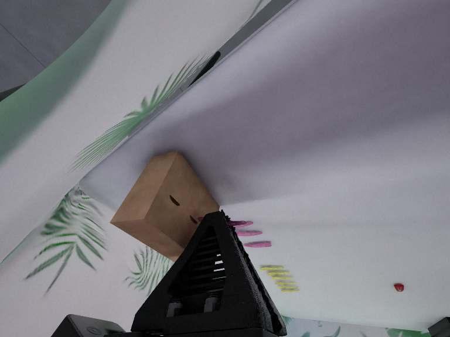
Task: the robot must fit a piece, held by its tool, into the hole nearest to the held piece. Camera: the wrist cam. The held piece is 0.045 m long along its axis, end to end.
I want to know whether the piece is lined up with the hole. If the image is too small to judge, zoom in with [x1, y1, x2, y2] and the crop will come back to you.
[170, 170, 270, 270]
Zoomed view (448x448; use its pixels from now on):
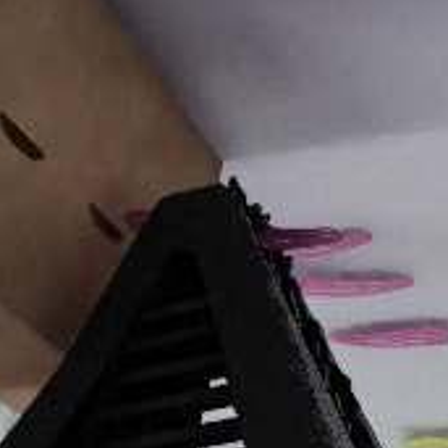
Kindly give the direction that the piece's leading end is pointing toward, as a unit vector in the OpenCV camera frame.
[-0.88, 0.08, 0.47]
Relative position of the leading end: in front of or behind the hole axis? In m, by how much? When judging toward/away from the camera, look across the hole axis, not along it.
behind, 0.002 m
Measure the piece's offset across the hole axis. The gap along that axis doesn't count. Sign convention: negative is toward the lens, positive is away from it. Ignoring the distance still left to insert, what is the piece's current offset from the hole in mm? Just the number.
2
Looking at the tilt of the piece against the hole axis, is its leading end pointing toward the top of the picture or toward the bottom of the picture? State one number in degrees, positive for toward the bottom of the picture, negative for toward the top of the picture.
-7
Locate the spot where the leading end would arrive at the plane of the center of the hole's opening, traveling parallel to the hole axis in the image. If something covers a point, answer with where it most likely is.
(111, 227)
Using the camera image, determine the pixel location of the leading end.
(128, 226)
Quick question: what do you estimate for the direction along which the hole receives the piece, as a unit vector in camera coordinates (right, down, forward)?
[-0.91, 0.18, 0.36]
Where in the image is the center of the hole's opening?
(105, 226)
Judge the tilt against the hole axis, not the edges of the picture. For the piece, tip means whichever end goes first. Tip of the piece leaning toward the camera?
No
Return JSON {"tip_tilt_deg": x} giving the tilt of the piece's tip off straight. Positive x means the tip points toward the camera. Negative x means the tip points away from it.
{"tip_tilt_deg": -5}
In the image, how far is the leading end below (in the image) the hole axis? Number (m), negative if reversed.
0.000
